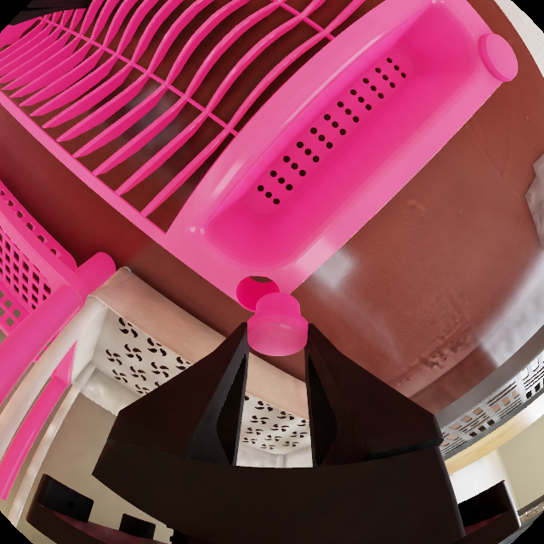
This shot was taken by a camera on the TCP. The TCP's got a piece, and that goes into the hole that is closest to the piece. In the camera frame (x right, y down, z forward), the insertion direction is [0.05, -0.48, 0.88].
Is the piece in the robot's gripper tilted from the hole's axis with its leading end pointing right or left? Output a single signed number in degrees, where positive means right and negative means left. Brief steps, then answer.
Leading end at [277, 308]
20 mm back along its center line: [277, 340]
If it were straight, that would be at [276, 335]
The difference has a component of 1.5 px right
At about 2.25 px/mm, that's 1.5 / 2.25 = 0.7 mm
Its rear end leans asin(0.7 / 20) = 2° that way, so its leading end points left
Answer: -2

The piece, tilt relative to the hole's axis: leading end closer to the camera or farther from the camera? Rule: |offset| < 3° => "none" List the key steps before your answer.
If it were straight, the piece would be seen about 37° from end-on
It's seen about 48° from end-on
Its rear end leans 48 - 37 = 11° farther from the camera, so its leading end points closer to the camera
Answer: Closer
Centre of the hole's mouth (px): [258, 293]
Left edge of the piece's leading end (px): [256, 306]
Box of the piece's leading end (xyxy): [256, 292, 299, 321]
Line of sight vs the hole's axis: 34°
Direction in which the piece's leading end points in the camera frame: [0.03, -0.64, 0.77]
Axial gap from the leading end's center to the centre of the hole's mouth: 11.6 mm
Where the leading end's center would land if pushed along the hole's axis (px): [278, 295]
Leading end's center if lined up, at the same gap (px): [255, 306]
